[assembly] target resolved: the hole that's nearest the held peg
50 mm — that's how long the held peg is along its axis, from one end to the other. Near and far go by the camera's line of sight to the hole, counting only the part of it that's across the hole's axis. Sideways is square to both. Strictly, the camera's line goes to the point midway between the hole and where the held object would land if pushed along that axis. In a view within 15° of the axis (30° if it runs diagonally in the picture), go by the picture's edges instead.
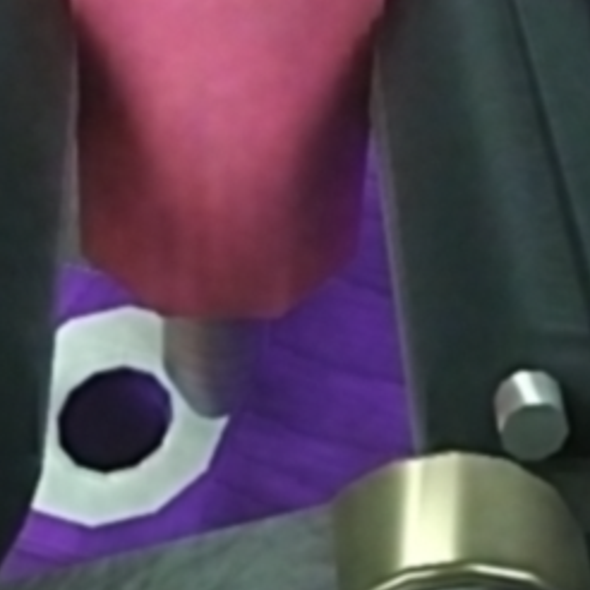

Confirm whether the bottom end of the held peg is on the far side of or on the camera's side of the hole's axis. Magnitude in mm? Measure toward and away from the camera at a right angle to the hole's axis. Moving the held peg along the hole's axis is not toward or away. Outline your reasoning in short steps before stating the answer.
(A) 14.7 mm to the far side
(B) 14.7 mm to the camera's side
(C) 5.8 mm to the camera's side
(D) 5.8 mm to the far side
Leading end at [213, 399], hole at [111, 412]
Gap along the axis ≈ 4.5 mm
Pushed straight in, it lands at [224, 425]
Its miss has a component of 63.2 px towards the camera
Scale that way ≈ 10.84 px/mm
Offset = 63.2 / 10.84 = 5.8 mm
So: C
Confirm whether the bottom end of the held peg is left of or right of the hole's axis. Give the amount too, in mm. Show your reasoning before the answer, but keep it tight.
Leading end at [213, 399], hole at [111, 412]
Gap along the axis ≈ 4.5 mm
Pushed straight in, it lands at [224, 425]
Its miss has a component of 95.9 px right
Scale that way ≈ 12.6 px/mm
Offset = 95.9 / 12.6 = 7.6 mm
So: right, 7.6 mm
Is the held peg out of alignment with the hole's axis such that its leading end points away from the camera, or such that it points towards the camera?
towards
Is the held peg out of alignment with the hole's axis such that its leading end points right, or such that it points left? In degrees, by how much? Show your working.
Leading end at [213, 399]
30 mm back along its center line: [222, 117]
If it were straight, that would be at [120, 185]
The difference has a component of 123.5 px right
At about 15.15 px/mm, that's 123.5 / 15.15 = 8.2 mm
Its tail end leans asin(8.2 / 30) = 16° that way, so its leading end points left
So: left, 16 deg
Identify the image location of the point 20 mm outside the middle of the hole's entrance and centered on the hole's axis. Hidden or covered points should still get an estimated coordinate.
[44, 285]
